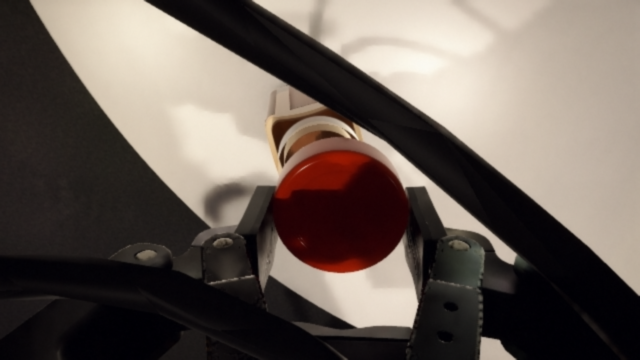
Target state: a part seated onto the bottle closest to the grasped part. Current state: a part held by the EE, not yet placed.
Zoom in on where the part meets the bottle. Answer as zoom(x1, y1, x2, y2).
zoom(230, 90, 440, 300)
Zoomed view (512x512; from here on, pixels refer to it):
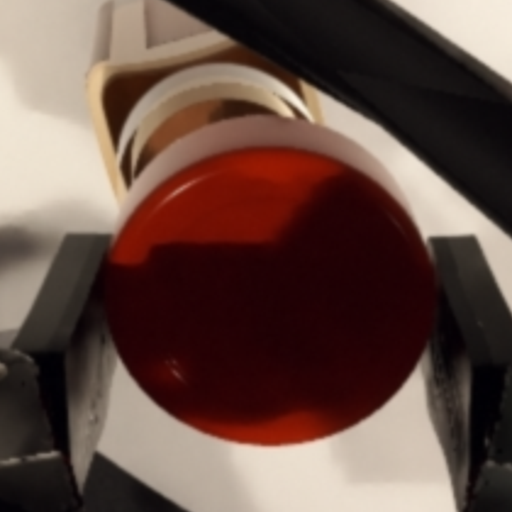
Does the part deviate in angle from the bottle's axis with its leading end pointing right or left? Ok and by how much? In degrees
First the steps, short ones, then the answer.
Leading end at (265, 262)
10 mm back along its center line: (267, 292)
If it were straight, that would be at (273, 291)
The difference has a component of 5.8 px left
At about 7.36 px/mm, that's 5.8 / 7.36 = 0.8 mm
Its back end leans asin(0.8 / 10) = 5° that way, so its leading end points right
=> 5° right
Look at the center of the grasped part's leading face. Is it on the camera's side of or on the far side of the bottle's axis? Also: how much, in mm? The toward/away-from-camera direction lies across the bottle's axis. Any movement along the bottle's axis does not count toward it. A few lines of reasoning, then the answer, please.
Leading end at (265, 262), bottle at (226, 190)
Gap along the axis ≈ 35.9 mm
Pushed straight on, it lands at (244, 180)
Its miss has a component of 5.4 px towards the camera
Scale that way ≈ 5.39 px/mm
Offset = 5.4 / 5.39 = 1.0 mm
=> 1.0 mm to the camera's side
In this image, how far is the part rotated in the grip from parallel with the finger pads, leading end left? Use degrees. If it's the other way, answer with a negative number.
2
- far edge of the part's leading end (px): (295, 394)
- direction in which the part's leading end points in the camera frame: [0.01, -0.37, 0.93]
